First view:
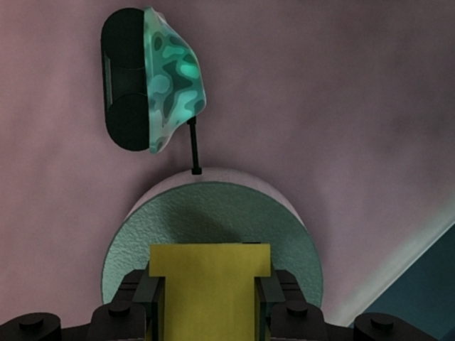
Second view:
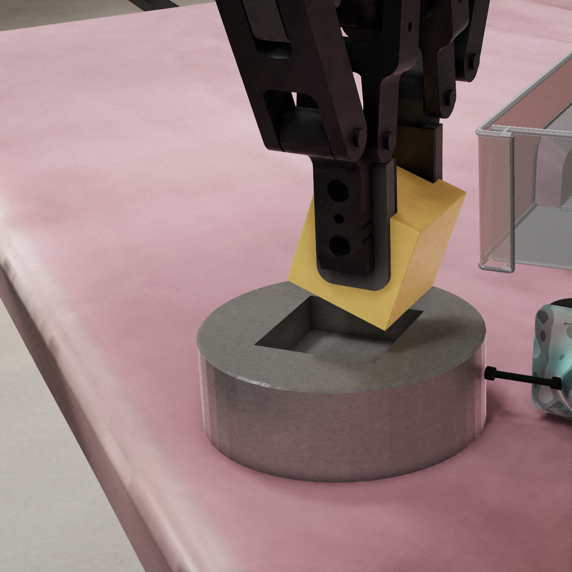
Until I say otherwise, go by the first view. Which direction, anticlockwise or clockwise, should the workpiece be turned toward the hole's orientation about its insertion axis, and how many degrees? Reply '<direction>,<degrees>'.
anticlockwise,2
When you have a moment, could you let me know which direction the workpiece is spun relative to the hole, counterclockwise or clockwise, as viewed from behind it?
Clockwise
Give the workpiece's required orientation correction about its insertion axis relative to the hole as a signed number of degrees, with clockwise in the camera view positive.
-2°
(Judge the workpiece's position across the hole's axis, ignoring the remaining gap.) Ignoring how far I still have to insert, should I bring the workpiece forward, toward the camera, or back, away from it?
I should bring it back.
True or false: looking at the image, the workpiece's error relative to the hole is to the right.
False
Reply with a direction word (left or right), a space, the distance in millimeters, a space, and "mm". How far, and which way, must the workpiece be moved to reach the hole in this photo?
right 1 mm
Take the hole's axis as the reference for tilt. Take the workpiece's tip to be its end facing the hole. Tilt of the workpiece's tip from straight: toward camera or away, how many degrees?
Away, 20°
